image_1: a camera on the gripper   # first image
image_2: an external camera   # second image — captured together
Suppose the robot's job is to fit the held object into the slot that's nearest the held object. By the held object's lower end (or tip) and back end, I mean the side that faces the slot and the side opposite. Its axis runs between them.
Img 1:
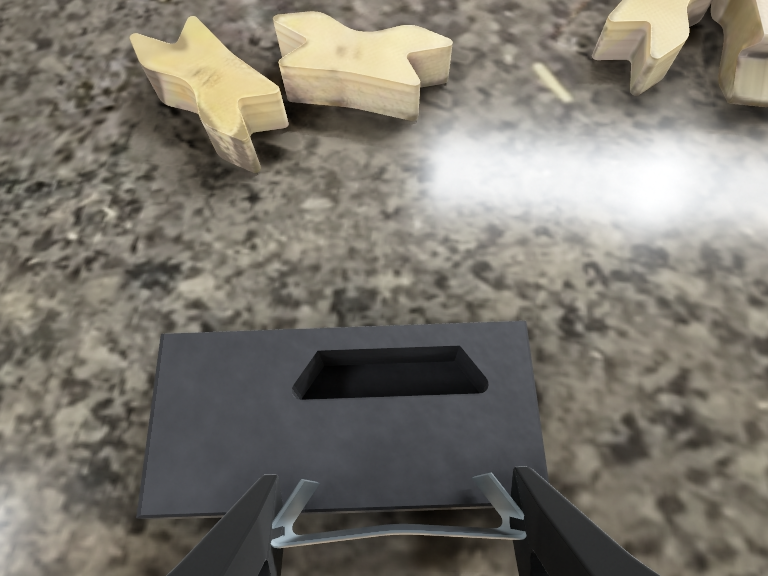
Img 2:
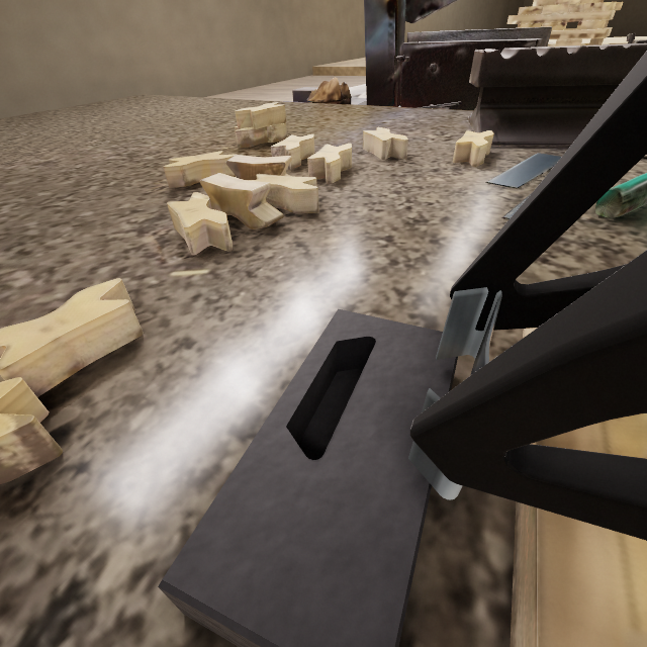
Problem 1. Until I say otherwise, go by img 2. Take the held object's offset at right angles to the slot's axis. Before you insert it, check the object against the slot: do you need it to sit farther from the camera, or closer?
Farther
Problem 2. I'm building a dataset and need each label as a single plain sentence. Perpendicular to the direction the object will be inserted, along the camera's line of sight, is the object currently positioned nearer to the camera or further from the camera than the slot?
It is positioned nearer to the camera.
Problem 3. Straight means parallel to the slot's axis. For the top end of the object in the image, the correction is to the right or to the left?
left
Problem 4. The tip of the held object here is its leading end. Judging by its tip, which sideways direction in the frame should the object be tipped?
Right
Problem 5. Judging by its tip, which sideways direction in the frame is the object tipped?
Left
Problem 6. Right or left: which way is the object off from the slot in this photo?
It's off to the right.
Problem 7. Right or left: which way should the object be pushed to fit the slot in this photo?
It should be pushed to the left.
